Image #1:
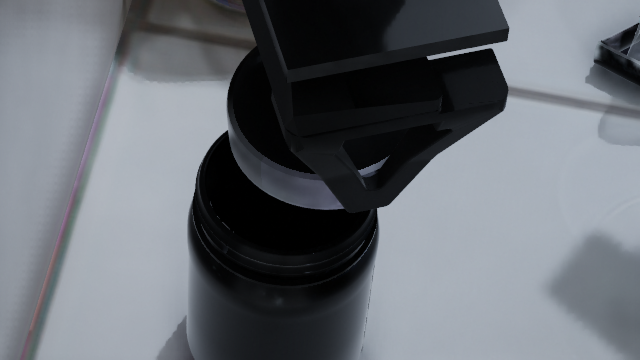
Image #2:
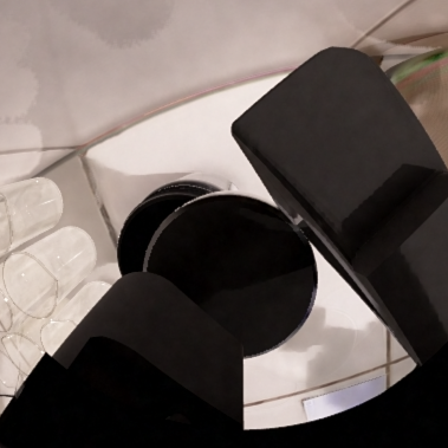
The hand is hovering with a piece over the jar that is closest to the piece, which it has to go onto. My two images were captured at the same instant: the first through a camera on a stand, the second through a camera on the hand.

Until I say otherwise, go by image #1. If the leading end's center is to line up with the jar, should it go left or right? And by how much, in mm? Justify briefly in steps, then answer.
Leading end at (327, 129), jar at (287, 182)
Gap along the axis ≈ 4.4 mm
Pushed straight on, it lands at (326, 137)
Its miss has a component of 35.0 px right
Scale that way ≈ 3.06 px/mm
Offset = 35.0 / 3.06 = 11.4 mm
=> 11.4 mm left
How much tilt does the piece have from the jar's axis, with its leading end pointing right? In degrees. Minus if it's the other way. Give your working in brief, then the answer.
Leading end at (327, 129)
10 mm back along its center line: (326, 110)
If it were straight, that would be at (329, 110)
The difference has a component of 2.4 px left
At about 3.08 px/mm, that's 2.4 / 3.08 = 0.8 mm
Its back end leans asin(0.8 / 10) = 5° that way, so its leading end points right
=> 5
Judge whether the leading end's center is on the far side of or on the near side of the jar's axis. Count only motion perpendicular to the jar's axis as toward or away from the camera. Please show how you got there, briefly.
Image #1: leading end at (327, 129), jar at (287, 182)
Image #2: leading end at (231, 271), jar at (178, 262)
Let g be the gap along the axis, d the offset away from image #1's camera, and s the offset to the right in image #1
s ≈ 11.4 mm
In image #1 it looks 18.5 mm out along the axis: 0.58 g + 0.81 d - 0.01 s = 18.5
In image #2 it looks -6.8 mm out along the axis: 0.42 g - 0.74 d + 0.52 s = -6.8
Solving: g = 4.5 mm, d = 19.8 mm
=> far side
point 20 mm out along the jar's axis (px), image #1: (290, 145)
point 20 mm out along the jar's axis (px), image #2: (167, 283)
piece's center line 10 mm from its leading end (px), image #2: (229, 280)
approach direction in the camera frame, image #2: [-0.01, -0.39, 0.92]
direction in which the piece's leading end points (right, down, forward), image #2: [0.03, -0.33, 0.94]
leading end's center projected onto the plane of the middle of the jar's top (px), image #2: (231, 267)
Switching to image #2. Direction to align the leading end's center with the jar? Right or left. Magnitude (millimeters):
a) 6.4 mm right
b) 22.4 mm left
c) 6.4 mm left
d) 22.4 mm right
b
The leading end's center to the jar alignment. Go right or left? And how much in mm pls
22.4 mm left
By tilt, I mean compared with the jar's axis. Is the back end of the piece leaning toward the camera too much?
Yes
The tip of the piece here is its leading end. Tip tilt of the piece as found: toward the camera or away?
As found, the tip is tilted 3° away from the camera.
